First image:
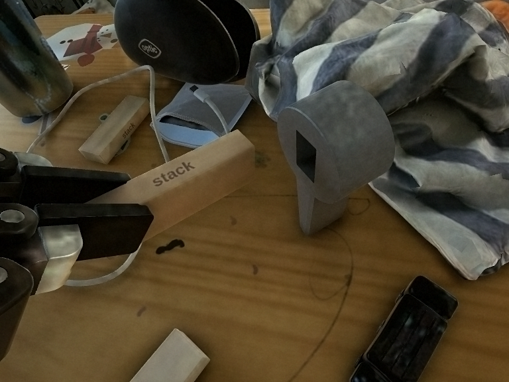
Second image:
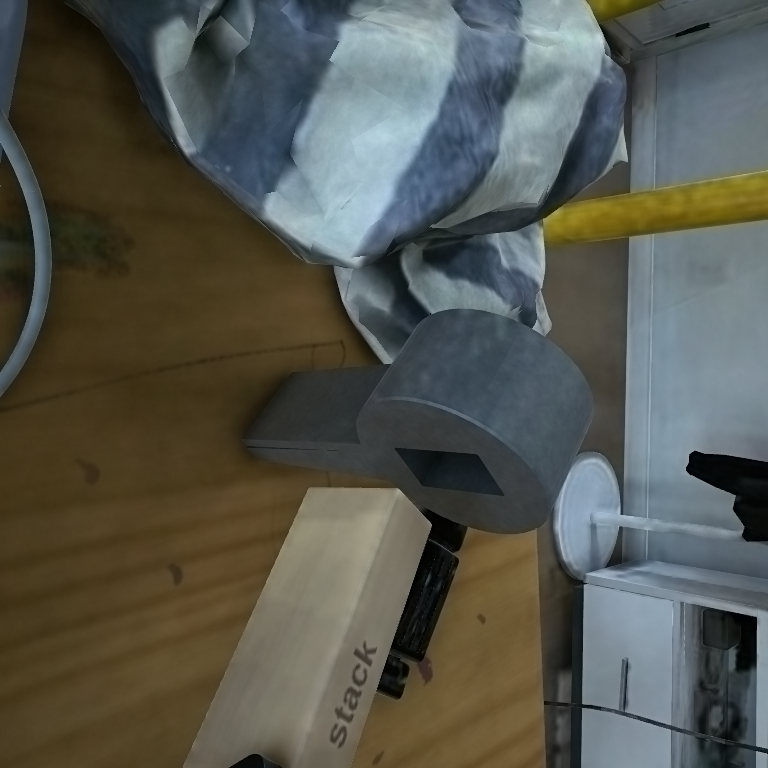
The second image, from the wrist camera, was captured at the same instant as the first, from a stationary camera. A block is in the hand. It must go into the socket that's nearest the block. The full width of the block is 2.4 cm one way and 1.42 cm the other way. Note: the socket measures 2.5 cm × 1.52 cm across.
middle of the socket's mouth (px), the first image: x=305, y=157
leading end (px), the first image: x=246, y=155
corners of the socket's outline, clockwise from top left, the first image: x=296, y=129, x=316, y=149, x=314, y=183, x=296, y=164
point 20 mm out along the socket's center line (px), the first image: x=269, y=177
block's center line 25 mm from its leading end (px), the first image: x=201, y=178
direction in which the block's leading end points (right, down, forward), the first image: [0.81, -0.47, 0.35]
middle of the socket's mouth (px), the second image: x=448, y=471
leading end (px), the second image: x=369, y=504
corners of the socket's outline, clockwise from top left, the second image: x=393, y=447, x=477, y=454, x=505, y=496, x=422, y=486
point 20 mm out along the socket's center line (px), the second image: x=409, y=541
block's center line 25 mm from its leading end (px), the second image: x=324, y=618
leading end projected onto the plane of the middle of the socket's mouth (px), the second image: x=418, y=423
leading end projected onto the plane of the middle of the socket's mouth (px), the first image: x=285, y=135
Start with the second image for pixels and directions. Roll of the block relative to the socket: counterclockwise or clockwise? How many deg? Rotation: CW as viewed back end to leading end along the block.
clockwise, 2 degrees
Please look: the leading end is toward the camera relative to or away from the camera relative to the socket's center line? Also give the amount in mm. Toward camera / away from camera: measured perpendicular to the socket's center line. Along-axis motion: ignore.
toward, 13 mm
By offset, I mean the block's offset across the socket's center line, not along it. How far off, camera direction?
13 mm too close to the camera.
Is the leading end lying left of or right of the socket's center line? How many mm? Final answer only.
left, 11 mm
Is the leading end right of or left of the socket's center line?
left
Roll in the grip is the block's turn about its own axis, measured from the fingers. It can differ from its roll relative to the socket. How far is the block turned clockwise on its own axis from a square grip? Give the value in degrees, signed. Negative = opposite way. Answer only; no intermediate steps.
0
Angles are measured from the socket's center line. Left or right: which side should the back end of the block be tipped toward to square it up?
Left
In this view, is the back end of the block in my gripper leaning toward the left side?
No
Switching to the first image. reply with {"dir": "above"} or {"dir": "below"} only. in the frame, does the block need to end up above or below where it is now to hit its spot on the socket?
{"dir": "below"}
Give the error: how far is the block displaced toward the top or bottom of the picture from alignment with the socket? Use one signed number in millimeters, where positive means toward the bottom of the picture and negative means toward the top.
-14 mm
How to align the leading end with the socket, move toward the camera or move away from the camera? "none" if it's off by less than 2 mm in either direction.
toward
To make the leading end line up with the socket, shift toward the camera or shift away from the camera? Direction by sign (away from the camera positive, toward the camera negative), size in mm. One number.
-9
